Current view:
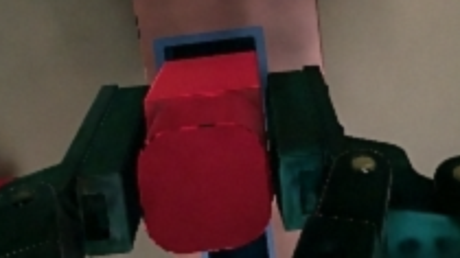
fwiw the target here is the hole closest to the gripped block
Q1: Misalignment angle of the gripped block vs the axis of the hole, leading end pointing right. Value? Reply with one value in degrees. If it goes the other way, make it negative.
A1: +1

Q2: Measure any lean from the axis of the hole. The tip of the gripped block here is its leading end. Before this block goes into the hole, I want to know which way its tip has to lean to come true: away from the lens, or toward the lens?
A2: Toward the lens

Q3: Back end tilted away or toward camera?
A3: toward

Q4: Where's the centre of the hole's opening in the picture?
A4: [214, 84]

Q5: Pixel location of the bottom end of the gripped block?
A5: [215, 103]

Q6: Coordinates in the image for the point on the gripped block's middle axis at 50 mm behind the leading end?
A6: [206, 172]

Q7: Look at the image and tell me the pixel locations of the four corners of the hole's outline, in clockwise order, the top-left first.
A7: [163, 47], [254, 35], [265, 121], [176, 132]

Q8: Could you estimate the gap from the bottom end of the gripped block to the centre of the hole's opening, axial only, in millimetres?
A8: 13.1 mm

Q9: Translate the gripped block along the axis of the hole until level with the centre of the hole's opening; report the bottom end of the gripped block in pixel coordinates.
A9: [217, 85]
